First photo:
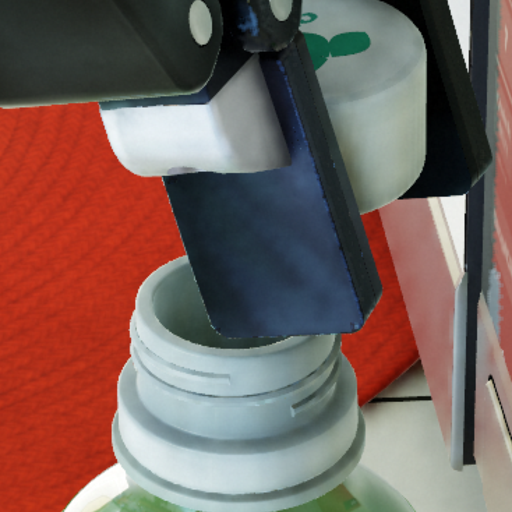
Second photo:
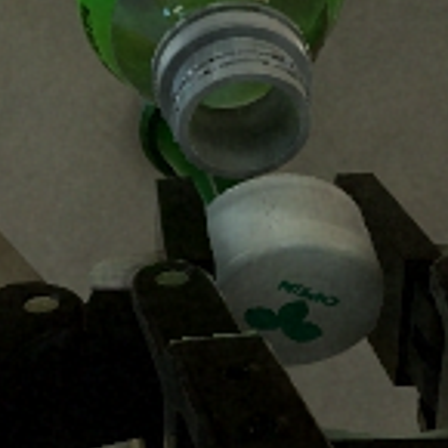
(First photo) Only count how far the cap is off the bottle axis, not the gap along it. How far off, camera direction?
1 mm too close to the camera.
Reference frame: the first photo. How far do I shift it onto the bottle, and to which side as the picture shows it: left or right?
9 mm to the left
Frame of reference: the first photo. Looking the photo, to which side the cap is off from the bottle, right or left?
Right
